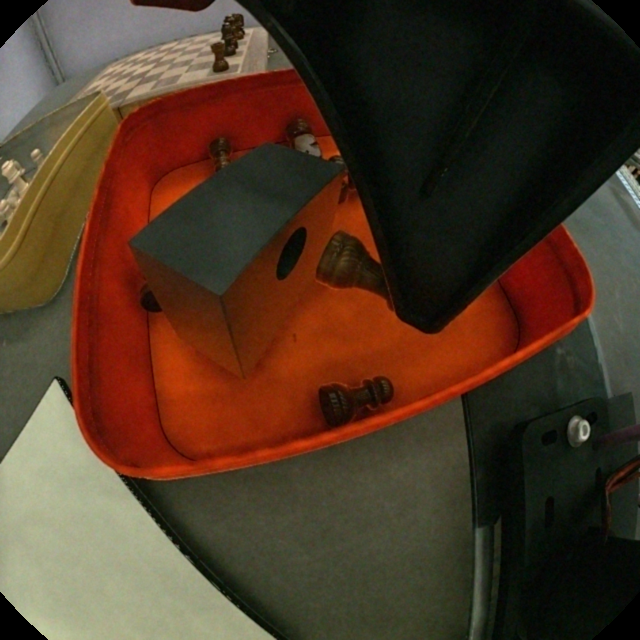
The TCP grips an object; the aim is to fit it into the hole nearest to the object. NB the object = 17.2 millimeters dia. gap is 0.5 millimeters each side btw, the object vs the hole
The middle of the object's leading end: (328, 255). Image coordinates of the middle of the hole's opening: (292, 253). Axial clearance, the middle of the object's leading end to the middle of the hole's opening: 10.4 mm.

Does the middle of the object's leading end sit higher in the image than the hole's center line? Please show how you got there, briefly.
Leading end at (328, 255), hole at (292, 253)
Gap along the axis ≈ 10.4 mm
Pushed straight in, it lands at (297, 241)
Its miss has a component of 13.7 px toward the top of the picture
Scale that way ≈ 3.24 px/mm
Offset = 13.7 / 3.24 = 4.2 mm
Answer: yes
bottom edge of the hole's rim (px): (279, 280)
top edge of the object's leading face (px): (340, 229)
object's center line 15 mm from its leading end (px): (373, 277)
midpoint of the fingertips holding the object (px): (395, 289)
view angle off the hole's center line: 72 degrees
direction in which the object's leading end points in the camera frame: [-0.88, -0.46, 0.13]
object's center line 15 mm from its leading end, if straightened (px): (373, 277)
